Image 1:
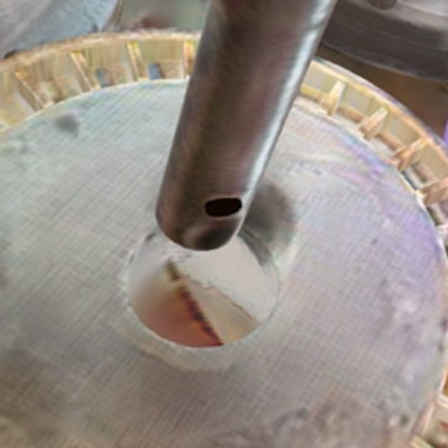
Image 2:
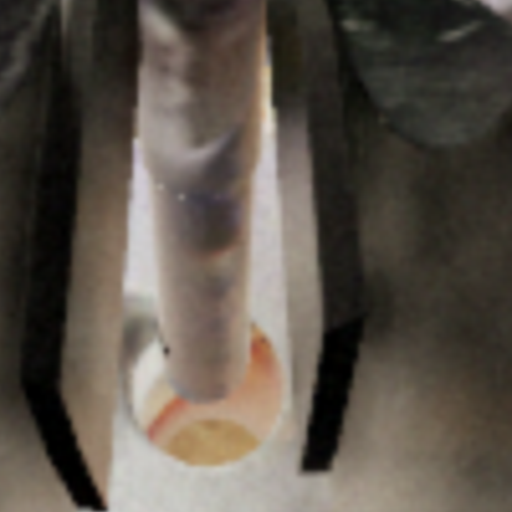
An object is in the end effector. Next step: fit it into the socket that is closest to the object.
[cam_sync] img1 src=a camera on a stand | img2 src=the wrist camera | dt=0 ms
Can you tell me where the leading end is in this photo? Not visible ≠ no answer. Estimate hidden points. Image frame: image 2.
(205, 361)
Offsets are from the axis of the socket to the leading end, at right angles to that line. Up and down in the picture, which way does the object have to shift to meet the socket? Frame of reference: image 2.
Up
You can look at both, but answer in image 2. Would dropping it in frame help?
No
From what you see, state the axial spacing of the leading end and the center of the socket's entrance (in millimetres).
22.1
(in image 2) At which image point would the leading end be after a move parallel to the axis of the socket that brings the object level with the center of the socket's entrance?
(207, 395)
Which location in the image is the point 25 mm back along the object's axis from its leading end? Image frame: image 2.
(204, 295)
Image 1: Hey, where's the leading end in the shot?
(198, 215)
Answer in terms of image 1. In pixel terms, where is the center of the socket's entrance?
(204, 279)
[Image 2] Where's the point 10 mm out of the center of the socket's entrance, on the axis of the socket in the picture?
(207, 368)
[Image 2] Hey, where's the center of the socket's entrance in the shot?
(207, 383)
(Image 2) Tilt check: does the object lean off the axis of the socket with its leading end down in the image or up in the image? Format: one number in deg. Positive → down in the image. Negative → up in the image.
7
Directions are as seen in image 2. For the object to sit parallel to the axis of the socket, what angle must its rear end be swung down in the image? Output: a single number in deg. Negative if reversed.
7
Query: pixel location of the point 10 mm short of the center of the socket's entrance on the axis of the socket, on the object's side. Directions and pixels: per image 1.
(207, 253)
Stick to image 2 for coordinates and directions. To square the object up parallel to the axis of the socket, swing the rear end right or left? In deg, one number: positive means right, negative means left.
0
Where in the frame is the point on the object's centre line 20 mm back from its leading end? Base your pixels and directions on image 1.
(222, 146)
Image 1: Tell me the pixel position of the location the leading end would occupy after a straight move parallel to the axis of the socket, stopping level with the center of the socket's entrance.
(193, 278)
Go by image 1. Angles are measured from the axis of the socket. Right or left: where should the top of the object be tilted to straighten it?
left
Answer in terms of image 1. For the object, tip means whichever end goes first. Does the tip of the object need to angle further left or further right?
Further right
